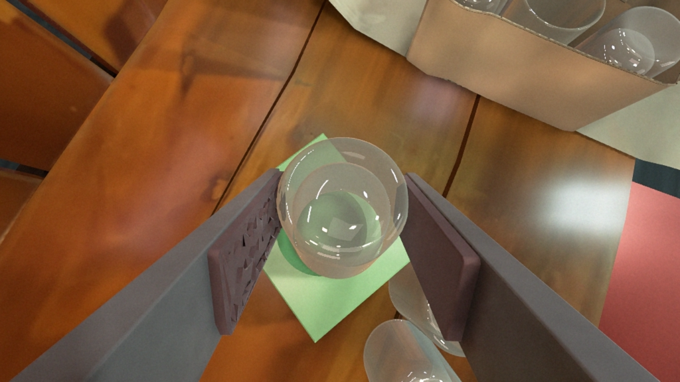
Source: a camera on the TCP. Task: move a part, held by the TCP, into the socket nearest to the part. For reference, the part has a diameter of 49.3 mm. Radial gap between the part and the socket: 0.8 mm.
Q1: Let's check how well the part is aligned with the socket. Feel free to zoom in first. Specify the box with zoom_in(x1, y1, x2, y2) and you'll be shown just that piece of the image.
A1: zoom_in(200, 110, 450, 360)
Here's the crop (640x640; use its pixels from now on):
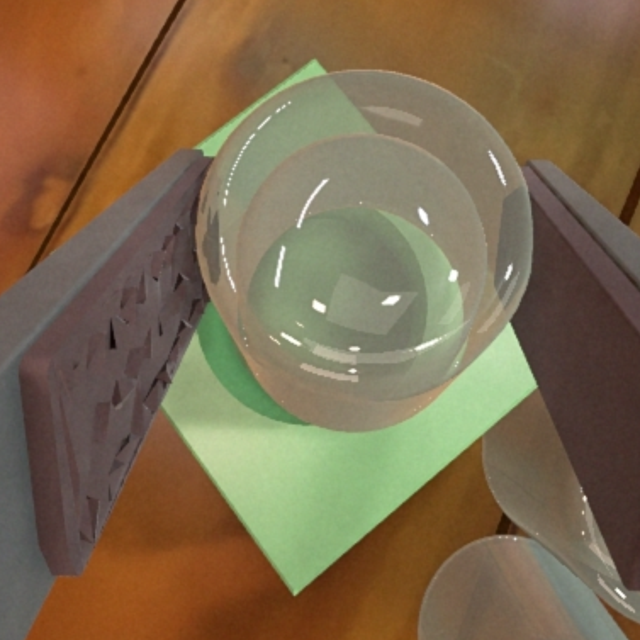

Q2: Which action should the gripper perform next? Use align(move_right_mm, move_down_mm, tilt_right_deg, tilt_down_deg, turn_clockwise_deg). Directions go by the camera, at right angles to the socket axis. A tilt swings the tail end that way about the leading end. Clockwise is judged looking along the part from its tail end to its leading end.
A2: align(-9.5, -1.5, -1, 9, 0)
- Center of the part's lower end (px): (354, 310)
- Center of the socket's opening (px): (311, 304)
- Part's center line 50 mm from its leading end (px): (362, 245)
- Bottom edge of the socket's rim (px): (309, 425)
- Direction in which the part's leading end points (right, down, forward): [-0.03, 0.33, 0.94]

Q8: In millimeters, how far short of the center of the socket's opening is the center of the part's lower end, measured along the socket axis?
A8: Unclear from nearly end-on: probably 0 to 12 mm. A side view would help.
